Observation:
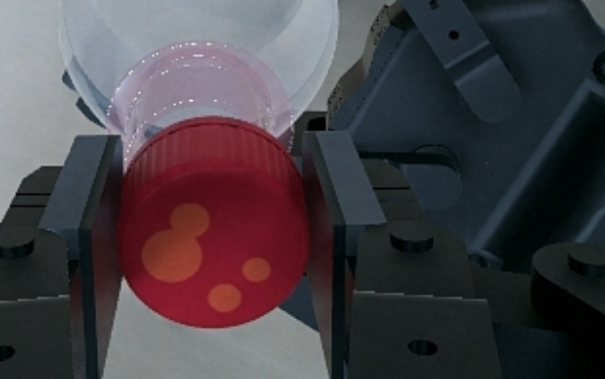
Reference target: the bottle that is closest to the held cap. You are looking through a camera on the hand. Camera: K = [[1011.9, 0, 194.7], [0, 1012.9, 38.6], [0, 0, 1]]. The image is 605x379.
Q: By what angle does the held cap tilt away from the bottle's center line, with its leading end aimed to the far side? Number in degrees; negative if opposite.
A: 0
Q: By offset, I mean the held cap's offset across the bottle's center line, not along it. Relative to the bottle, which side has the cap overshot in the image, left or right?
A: Right
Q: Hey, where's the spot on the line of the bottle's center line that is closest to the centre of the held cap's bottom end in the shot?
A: x=200, y=174
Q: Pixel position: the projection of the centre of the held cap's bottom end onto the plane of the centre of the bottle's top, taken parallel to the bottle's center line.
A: x=211, y=192
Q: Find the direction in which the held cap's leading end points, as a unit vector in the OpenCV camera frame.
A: [0.00, -0.34, 0.94]
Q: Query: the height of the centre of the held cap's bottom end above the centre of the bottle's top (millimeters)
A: 1.9
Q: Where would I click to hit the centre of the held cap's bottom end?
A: x=212, y=198
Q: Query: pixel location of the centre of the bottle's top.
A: x=200, y=169
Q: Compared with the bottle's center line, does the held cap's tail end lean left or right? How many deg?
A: 1° left
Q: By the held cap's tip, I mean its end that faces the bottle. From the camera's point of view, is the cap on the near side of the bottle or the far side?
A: The far side.
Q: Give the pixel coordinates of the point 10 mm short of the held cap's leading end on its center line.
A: x=213, y=230
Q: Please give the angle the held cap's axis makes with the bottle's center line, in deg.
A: 1
